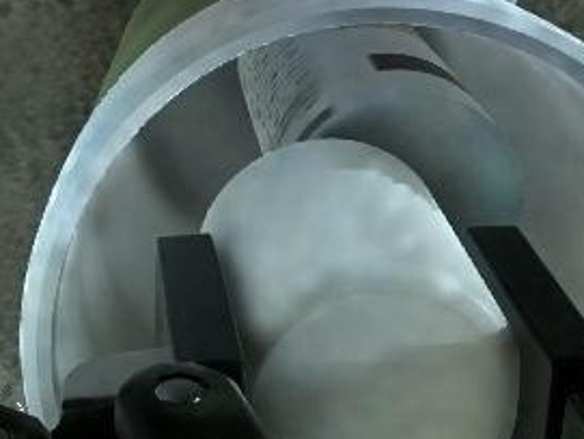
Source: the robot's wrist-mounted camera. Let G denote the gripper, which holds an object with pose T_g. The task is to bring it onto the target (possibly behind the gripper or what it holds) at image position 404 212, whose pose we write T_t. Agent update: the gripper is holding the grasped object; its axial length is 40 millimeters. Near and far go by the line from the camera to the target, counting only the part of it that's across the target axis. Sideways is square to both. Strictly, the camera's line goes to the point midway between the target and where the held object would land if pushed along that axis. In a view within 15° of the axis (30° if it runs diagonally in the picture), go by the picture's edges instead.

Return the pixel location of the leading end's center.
x=319, y=253
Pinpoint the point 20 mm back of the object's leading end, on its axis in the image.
x=345, y=321
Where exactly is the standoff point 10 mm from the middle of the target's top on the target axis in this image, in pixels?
x=419, y=240
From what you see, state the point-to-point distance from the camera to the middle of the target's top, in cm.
18.9 cm
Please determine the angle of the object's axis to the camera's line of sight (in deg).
27
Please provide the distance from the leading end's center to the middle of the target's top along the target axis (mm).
5
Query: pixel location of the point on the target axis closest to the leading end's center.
x=411, y=225
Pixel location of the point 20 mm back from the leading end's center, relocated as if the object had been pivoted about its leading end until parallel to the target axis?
x=341, y=319
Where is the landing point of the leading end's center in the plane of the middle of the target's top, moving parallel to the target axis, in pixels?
x=315, y=239
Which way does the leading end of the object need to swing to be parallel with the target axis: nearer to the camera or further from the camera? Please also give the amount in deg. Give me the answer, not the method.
1° further
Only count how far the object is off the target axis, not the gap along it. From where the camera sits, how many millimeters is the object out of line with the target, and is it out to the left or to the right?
13 mm, to the left
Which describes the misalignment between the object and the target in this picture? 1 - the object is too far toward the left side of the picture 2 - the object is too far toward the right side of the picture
1
